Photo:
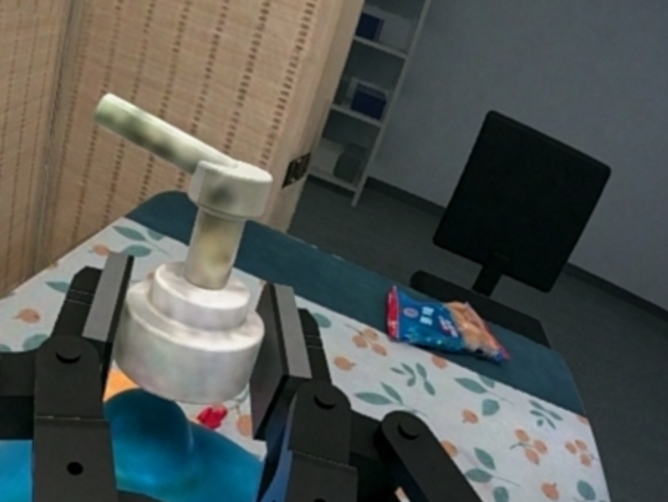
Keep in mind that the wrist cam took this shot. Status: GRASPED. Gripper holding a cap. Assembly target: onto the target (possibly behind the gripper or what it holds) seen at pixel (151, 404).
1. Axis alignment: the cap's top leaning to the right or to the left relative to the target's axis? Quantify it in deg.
left, 3°
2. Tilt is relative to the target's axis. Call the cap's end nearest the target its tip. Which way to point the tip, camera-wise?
Away from the camera.
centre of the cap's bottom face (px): (180, 363)
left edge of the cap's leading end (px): (114, 343)
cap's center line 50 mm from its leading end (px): (232, 179)
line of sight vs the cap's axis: 59°
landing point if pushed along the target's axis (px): (164, 407)
